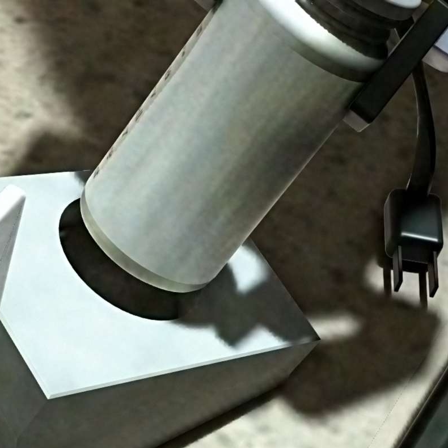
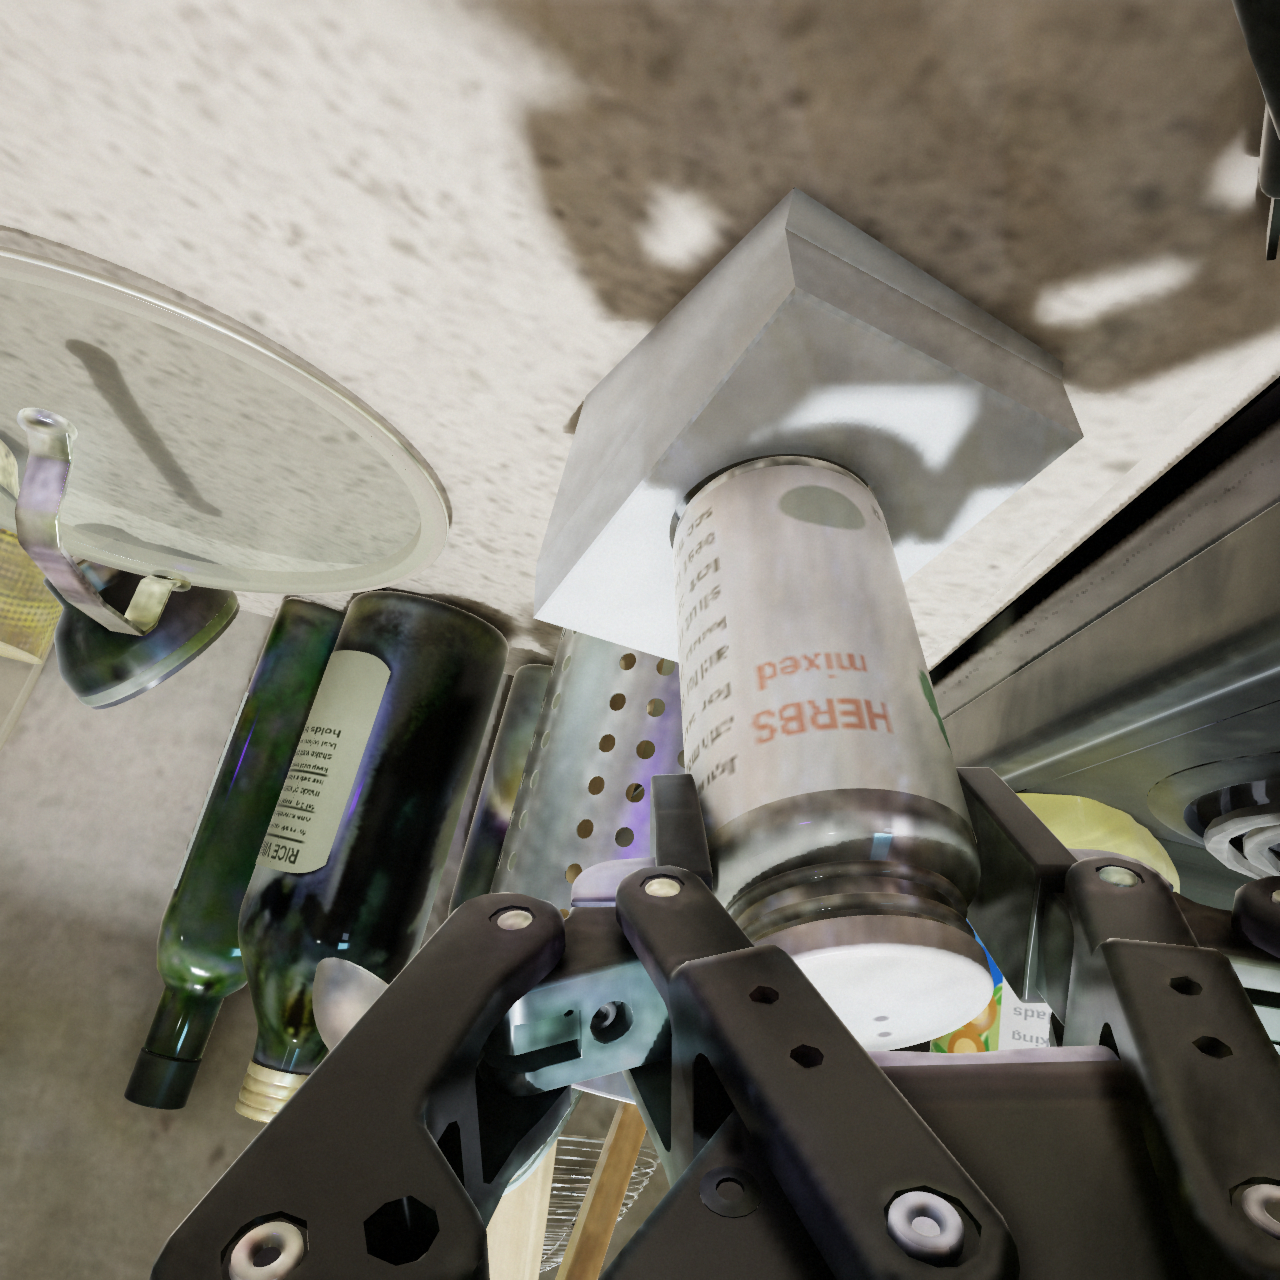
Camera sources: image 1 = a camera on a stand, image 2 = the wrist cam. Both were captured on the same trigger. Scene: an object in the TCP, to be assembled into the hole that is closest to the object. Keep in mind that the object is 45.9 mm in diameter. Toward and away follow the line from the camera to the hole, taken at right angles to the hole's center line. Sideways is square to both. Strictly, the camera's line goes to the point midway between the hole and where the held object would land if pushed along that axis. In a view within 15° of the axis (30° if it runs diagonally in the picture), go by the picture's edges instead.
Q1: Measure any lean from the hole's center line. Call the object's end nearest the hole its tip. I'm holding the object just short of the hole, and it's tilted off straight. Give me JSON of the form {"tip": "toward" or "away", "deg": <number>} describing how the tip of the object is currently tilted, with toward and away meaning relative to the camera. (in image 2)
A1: {"tip": "away", "deg": 7}

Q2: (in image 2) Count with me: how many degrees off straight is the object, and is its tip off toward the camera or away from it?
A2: 7 degrees, away from the camera.

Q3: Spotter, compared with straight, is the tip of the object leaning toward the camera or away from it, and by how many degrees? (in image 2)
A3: Away from the camera, 7°

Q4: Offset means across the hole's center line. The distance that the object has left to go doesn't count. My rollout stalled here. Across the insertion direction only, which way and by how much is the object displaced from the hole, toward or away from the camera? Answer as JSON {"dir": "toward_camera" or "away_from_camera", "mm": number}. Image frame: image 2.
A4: {"dir": "toward_camera", "mm": 3.8}
